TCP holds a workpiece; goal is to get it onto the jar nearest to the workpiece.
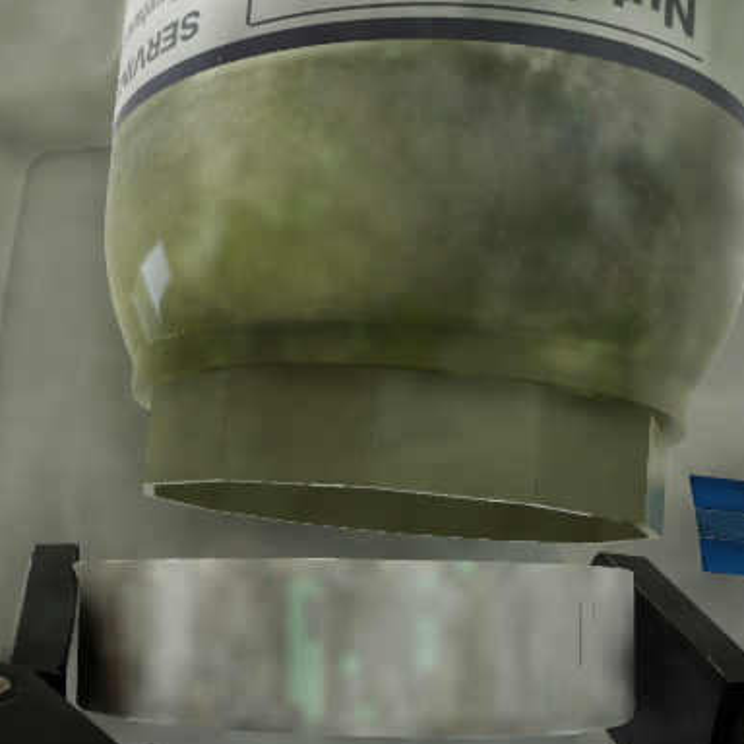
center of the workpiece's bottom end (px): (340, 568)
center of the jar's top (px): (387, 517)
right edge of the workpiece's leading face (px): (626, 571)
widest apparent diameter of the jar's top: 520 px
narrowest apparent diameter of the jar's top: 37 px
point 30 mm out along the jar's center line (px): (368, 742)
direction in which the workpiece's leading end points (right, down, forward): [0.02, -0.99, 0.12]
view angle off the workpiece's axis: 88°
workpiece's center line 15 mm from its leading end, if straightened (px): (331, 677)
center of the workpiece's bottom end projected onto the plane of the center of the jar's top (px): (345, 515)

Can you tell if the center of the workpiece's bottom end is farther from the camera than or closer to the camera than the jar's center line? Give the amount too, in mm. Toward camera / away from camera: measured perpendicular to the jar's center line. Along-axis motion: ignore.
Hard to tell from this view: somewhere between 2.0 mm farther and 17.0 mm farther. I'd look again from closer, or from another side.

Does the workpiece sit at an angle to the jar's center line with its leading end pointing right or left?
left

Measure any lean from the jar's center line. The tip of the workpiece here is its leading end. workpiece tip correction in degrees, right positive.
5
